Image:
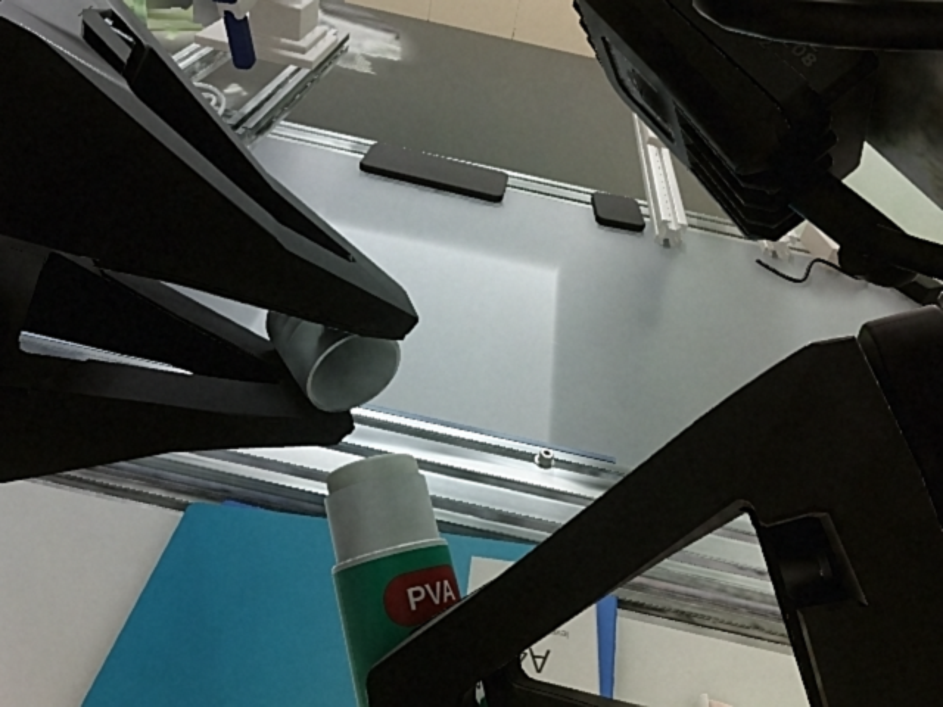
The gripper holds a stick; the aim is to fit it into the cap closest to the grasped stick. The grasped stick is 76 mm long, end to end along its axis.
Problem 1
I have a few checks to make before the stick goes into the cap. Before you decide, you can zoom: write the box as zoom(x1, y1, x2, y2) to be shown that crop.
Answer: zoom(80, 170, 560, 650)
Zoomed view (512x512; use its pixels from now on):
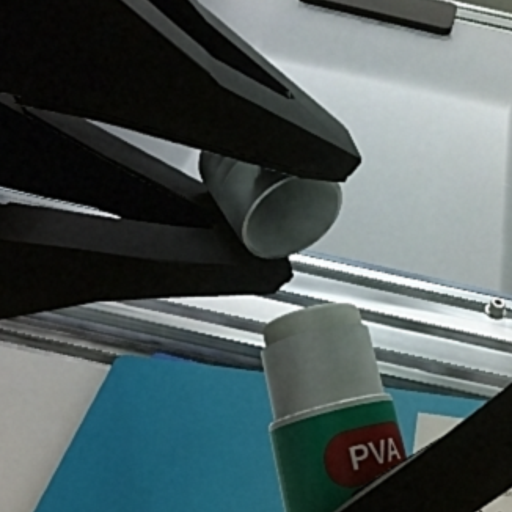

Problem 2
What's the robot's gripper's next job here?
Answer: Tilt the stick's tail end 21° to the right and 21° toward the viewer, pivoting on its leading end. Move the stick 7 mm to the right. Then slide it straight in.
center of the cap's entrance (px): [293, 216]
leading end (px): [309, 316]
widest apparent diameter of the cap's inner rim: 102 px
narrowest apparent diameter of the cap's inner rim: 65 px
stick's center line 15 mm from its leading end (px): [330, 409]
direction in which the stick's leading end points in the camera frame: [-0.25, -0.92, 0.31]
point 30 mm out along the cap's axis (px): [381, 337]
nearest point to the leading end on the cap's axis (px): [346, 289]
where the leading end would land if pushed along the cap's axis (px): [259, 241]
